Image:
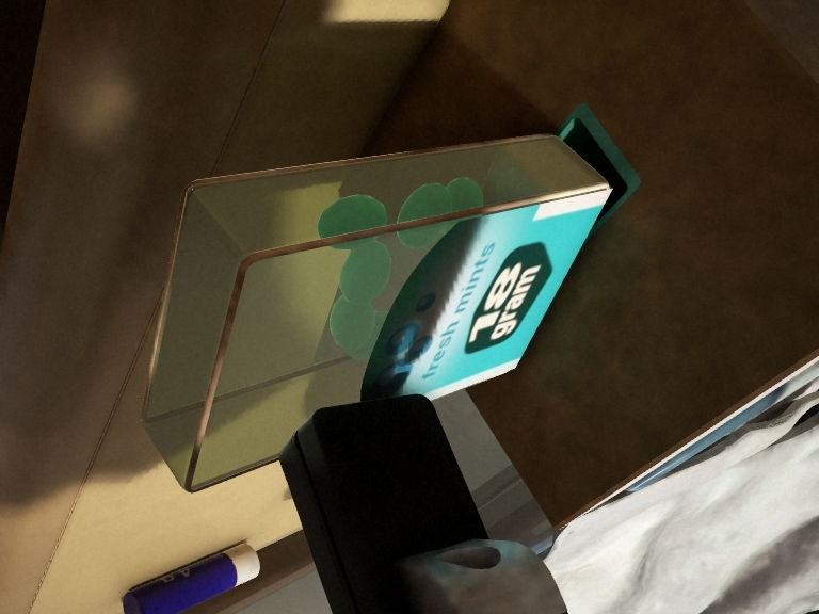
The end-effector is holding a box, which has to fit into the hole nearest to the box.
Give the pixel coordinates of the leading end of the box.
(533, 257)

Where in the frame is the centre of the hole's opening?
(529, 233)

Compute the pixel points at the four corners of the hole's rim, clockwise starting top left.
(576, 114), (631, 186), (489, 334), (448, 271)

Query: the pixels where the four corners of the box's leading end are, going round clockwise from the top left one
(554, 130), (617, 181), (514, 370), (465, 319)

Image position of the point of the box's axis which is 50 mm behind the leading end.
(300, 323)

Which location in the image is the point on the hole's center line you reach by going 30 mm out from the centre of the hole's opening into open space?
(403, 268)

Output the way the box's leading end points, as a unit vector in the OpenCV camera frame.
[0.74, -0.22, 0.64]

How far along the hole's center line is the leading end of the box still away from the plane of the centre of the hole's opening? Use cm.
0.12 cm

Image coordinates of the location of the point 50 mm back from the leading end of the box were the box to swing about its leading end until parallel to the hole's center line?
(301, 327)

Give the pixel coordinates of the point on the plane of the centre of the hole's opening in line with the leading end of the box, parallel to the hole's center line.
(538, 256)

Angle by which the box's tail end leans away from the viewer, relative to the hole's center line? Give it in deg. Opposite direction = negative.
0

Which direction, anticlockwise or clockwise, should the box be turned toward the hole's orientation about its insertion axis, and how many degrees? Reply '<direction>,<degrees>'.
clockwise,14

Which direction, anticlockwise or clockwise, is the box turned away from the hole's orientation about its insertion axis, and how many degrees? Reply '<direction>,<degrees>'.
anticlockwise,14

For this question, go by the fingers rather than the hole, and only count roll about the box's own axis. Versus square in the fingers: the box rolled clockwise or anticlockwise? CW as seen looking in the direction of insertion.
anticlockwise

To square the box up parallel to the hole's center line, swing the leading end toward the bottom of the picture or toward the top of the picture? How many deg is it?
up, 1 deg

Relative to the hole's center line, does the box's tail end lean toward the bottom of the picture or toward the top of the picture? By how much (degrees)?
up, 1 deg
